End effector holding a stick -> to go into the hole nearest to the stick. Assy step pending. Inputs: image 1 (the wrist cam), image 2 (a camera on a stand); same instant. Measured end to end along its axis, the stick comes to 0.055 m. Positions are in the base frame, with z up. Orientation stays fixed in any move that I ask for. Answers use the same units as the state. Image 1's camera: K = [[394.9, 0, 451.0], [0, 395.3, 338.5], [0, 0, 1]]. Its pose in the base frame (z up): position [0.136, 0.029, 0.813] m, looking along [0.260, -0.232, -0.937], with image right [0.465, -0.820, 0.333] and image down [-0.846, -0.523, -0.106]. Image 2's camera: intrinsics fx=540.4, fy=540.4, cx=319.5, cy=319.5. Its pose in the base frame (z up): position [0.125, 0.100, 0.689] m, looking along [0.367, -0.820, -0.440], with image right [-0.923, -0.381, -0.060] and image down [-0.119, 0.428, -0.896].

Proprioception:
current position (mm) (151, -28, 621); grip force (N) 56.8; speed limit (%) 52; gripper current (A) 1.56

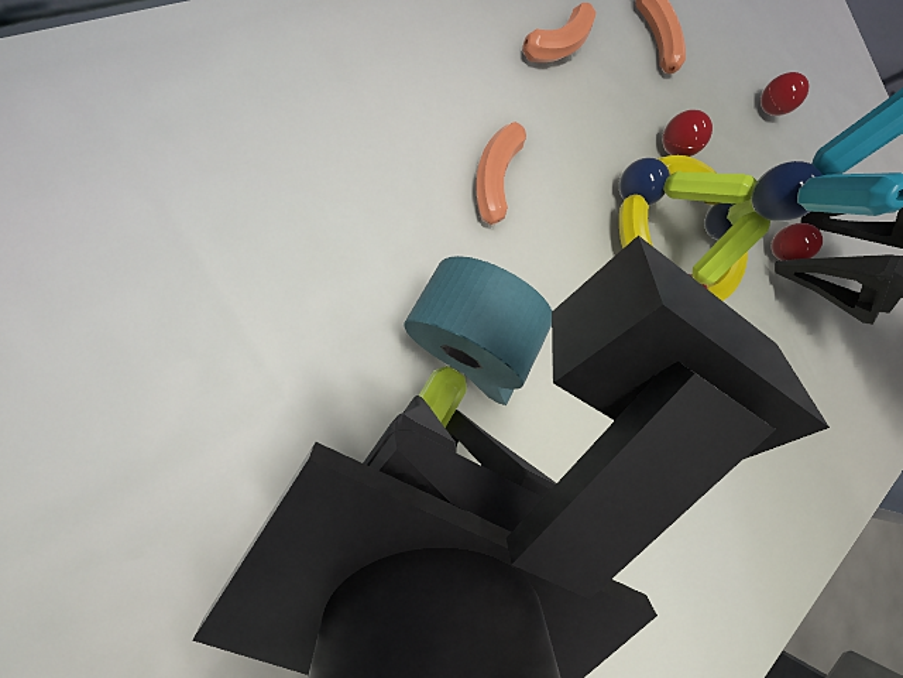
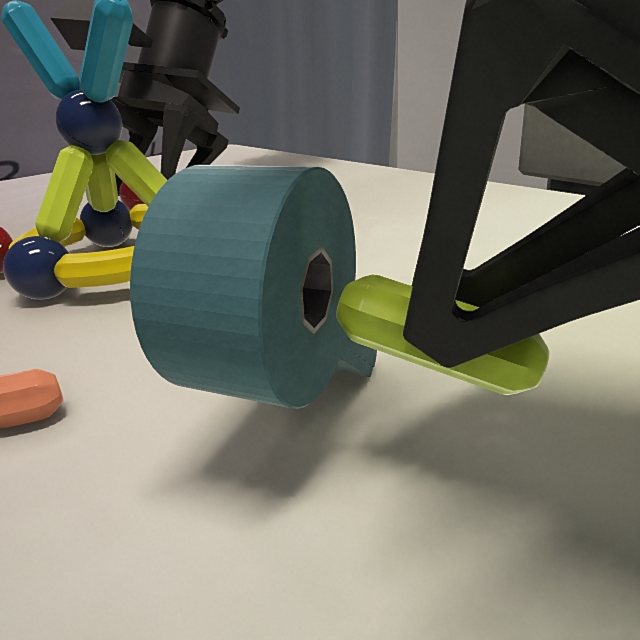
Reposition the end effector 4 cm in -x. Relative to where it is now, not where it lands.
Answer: (-40, 0, 0)
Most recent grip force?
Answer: 56.8 N
